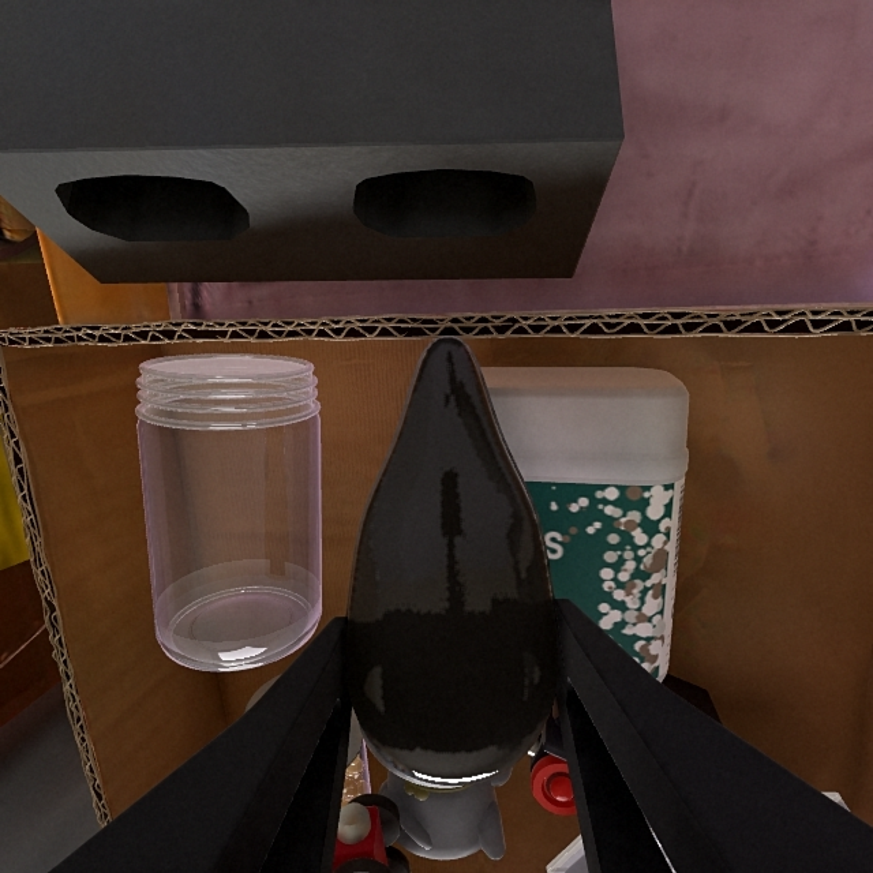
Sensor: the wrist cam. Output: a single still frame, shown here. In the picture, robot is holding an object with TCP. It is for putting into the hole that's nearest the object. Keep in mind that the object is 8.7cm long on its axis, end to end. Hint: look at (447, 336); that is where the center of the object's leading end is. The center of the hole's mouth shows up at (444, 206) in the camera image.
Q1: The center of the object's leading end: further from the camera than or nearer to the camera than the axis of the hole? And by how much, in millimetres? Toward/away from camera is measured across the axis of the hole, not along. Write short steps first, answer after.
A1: Leading end at (447, 336), hole at (444, 206)
Gap along the axis ≈ 32.9 mm
Pushed straight in, it lands at (447, 198)
Its miss has a component of 7.1 px nearer to the camera
Scale that way ≈ 3.01 px/mm
Offset = 7.1 / 3.01 = 2.4 mm
Final answer: Nearer, 2.4 mm

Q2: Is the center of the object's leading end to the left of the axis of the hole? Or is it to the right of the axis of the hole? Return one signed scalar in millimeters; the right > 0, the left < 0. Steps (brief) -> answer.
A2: Leading end at (447, 336), hole at (444, 206)
Gap along the axis ≈ 32.9 mm
Pushed straight in, it lands at (447, 198)
Its miss has a component of 3.2 px to the right
Scale that way ≈ 4.53 px/mm
Offset = 3.2 / 4.53 = 0.7 mm
Final answer: 0.7

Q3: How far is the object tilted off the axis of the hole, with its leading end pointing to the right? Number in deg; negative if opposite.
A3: -1

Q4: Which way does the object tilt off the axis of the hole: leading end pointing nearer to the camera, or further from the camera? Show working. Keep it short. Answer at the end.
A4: If it were straight, the object would be seen about 64° from end-on
It's seen about 76° from end-on
Its back end leans 76 - 64 = 12° further from the camera, so its leading end points nearer to the camera
Final answer: Nearer
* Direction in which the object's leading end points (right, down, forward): [-0.01, -1.00, 0.07]
